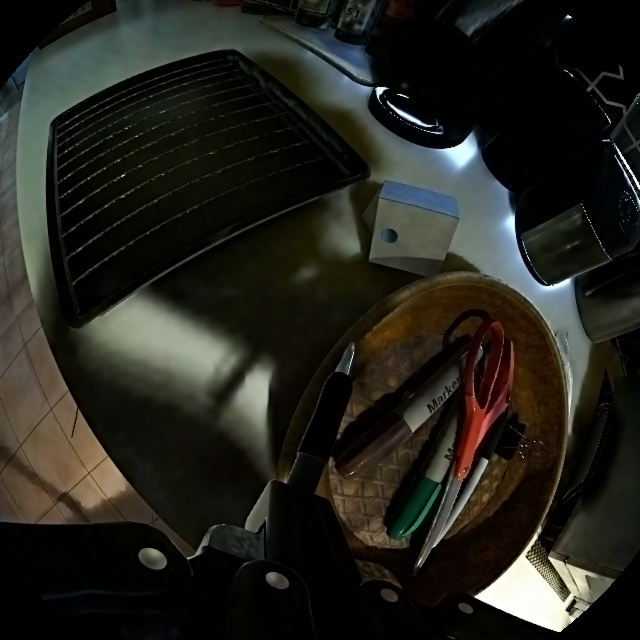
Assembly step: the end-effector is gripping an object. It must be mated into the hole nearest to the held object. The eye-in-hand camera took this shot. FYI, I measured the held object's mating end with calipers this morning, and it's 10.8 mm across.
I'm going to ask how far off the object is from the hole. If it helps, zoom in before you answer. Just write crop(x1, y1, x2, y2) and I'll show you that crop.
crop(190, 150, 520, 480)
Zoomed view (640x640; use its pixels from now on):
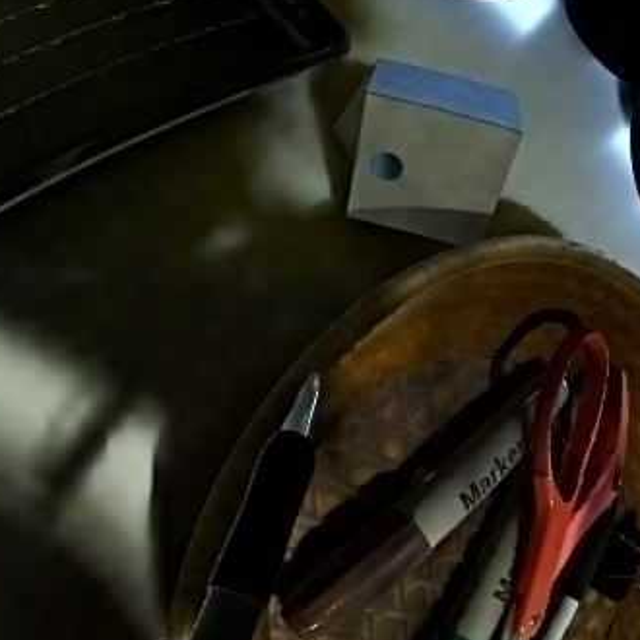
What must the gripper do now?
Shift the object 2.7 mm right and 5.5 mm away from the camera. Then guide it straight in.
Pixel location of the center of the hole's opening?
[386, 166]
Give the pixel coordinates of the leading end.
[317, 376]
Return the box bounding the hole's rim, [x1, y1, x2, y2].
[369, 152, 402, 180]
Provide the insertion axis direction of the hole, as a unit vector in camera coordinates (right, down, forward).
[0.32, -0.74, 0.59]
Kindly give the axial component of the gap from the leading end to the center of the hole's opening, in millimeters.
92.8
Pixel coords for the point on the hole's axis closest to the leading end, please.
[325, 393]
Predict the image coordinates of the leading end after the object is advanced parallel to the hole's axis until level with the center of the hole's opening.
[381, 151]
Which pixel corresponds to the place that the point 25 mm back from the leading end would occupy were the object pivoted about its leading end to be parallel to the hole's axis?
[282, 482]
